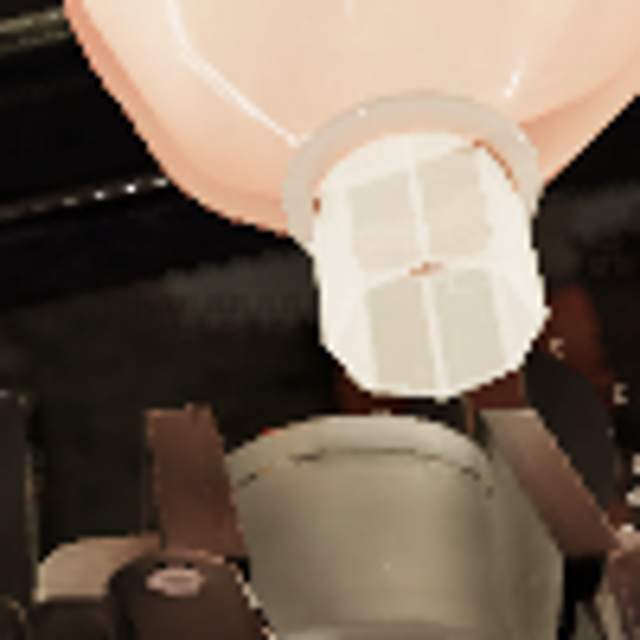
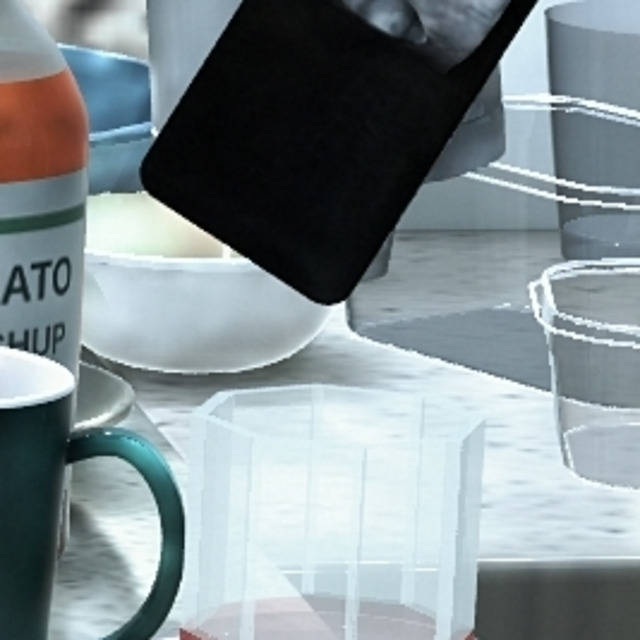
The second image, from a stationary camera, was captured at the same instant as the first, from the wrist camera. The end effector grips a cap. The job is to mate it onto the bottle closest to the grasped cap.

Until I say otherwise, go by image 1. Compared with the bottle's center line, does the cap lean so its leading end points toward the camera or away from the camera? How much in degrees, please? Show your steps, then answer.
Leading end at [347, 486]
10 mm back along its center line: [356, 568]
If it were straight, that would be at [354, 564]
The difference has a component of 4.8 px away from the camera
At about 4.87 px/mm, that's 4.8 / 4.87 = 1.0 mm
Its back end leans asin(1.0 / 10) = 6° that way, so its leading end points toward the camera
Answer: toward, 6°
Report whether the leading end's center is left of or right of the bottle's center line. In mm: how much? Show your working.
Leading end at [347, 486], bottle at [435, 331]
Gap along the axis ≈ 20.1 mm
Pushed straight on, it lands at [332, 344]
Its miss has a component of 103.7 px left
Scale that way ≈ 8.52 px/mm
Offset = 103.7 / 8.52 = 12.2 mm
Answer: left, 12.2 mm
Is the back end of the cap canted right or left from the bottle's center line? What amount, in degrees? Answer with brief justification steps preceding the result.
Leading end at [347, 486]
10 mm back along its center line: [356, 568]
If it were straight, that would be at [354, 564]
The difference has a component of 0.4 px right
At about 9.43 px/mm, that's 0.4 / 9.43 = 0.0 mm
Its back end leans asin(0.0 / 10) = 0° that way
Answer: 0°
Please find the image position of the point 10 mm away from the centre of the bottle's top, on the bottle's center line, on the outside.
[446, 399]
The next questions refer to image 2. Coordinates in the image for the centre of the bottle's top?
[339, 413]
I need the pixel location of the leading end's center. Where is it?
[330, 164]
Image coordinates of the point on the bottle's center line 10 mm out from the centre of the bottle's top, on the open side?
[343, 302]
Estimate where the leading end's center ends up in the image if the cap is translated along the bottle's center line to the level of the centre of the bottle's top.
[322, 383]
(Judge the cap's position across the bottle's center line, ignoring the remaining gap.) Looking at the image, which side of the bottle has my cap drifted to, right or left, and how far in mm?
Left, 1.6 mm
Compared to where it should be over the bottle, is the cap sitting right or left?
left
